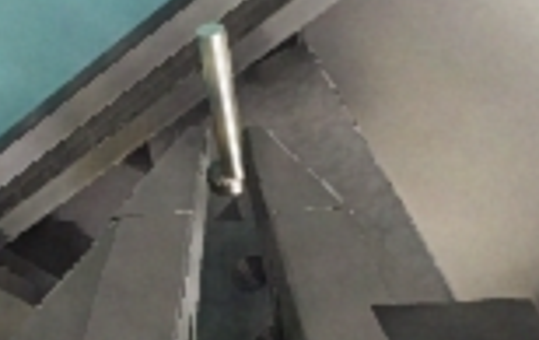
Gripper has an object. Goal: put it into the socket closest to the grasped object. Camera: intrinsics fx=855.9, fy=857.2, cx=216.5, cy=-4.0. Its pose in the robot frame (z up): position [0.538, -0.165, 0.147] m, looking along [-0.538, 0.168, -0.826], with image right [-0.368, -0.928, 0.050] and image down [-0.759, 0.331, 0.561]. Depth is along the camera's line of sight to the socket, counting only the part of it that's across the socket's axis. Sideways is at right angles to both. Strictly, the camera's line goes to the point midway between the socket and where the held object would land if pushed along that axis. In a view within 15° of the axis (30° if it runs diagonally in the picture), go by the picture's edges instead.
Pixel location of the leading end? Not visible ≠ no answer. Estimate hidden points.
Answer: (229, 183)
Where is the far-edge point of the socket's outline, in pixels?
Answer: (242, 259)
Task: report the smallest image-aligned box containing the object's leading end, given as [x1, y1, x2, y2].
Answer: [208, 169, 250, 197]
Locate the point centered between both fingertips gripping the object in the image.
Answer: (227, 146)
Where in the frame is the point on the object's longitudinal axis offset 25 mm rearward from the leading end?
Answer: (205, 47)
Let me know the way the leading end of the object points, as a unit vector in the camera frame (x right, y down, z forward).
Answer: [0.14, 0.89, 0.44]
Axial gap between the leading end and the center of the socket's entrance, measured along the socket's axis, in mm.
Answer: 22 mm
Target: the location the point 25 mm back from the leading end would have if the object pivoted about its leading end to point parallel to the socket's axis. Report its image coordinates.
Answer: (166, 71)
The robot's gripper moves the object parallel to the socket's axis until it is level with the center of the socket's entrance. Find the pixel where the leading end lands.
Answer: (274, 264)
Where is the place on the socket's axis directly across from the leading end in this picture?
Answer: (203, 194)
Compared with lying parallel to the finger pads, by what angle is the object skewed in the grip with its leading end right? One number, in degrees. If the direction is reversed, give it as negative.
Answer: 7
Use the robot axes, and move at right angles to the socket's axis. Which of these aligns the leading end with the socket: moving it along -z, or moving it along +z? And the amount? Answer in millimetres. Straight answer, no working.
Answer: +z, 1 mm
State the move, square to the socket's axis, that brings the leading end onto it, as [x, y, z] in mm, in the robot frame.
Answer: [0.0, 4.4, 0.5]
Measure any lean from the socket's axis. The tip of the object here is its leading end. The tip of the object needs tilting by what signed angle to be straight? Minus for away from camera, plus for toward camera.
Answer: -3°
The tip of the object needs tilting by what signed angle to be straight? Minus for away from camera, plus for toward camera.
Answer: -3°
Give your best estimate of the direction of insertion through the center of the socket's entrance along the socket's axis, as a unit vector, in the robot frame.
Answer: [-1.00, 0.00, 0.00]
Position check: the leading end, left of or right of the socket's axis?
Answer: right
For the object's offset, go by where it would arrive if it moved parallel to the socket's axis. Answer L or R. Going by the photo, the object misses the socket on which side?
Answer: R
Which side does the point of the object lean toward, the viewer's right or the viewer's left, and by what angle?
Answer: The viewer's left, 15°
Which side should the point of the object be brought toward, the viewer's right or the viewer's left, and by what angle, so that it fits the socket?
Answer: The viewer's right, 15°
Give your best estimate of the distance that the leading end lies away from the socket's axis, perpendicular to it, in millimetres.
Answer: 4 mm
